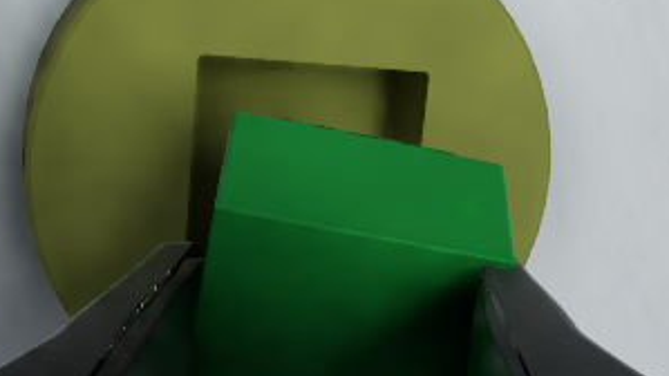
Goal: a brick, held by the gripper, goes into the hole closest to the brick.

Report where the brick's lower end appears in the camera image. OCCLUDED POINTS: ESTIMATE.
[345, 221]
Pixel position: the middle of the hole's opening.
[307, 178]
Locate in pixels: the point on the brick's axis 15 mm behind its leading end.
[341, 296]
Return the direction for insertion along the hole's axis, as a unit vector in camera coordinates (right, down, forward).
[-0.34, -0.29, 0.90]
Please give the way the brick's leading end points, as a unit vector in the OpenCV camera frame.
[-0.04, -0.61, 0.79]
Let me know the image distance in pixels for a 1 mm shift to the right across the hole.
6.9
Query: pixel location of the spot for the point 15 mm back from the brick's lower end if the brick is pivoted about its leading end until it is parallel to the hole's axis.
[378, 255]
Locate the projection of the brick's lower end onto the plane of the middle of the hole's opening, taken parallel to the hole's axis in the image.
[306, 179]
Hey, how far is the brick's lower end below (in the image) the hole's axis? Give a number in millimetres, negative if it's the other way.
0
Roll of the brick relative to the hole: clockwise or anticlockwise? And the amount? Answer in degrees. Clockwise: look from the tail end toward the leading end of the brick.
4 degrees clockwise
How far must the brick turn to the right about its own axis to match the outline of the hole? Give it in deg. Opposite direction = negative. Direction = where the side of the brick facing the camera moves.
-4
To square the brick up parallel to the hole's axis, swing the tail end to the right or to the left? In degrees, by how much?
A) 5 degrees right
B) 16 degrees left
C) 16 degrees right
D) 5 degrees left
C
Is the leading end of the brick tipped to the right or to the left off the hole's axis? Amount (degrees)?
16 degrees right
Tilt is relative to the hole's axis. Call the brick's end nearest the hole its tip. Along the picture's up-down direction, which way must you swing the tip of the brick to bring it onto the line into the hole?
Downward
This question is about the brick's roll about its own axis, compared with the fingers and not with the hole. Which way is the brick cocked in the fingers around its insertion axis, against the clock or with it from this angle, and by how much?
With the clock, 13°
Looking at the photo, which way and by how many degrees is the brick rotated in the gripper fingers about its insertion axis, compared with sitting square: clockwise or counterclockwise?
clockwise, 13°
